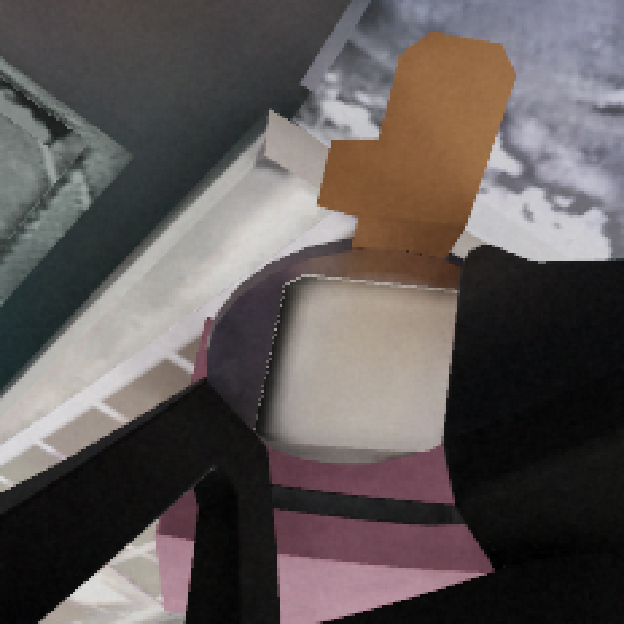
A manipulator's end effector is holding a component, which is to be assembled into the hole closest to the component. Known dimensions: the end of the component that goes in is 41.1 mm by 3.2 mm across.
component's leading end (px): [338, 457]
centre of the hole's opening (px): [336, 504]
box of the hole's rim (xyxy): [219, 477, 452, 522]
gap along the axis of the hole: 26.8 mm
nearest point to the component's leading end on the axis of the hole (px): [356, 424]
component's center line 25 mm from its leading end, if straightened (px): [362, 356]
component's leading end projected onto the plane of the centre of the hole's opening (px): [319, 534]
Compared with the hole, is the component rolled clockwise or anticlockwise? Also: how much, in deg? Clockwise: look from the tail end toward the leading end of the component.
7 deg anticlockwise
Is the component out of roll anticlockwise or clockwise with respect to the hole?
anticlockwise
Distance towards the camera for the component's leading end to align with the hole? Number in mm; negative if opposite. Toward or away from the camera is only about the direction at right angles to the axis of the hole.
-6.8
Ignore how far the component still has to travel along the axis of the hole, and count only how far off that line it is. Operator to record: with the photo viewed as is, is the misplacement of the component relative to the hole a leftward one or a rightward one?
Leftward
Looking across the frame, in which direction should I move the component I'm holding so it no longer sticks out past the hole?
To the right.
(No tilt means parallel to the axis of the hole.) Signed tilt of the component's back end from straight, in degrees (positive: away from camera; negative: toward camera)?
+5°
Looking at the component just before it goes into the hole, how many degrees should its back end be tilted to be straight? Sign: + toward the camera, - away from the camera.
+5°
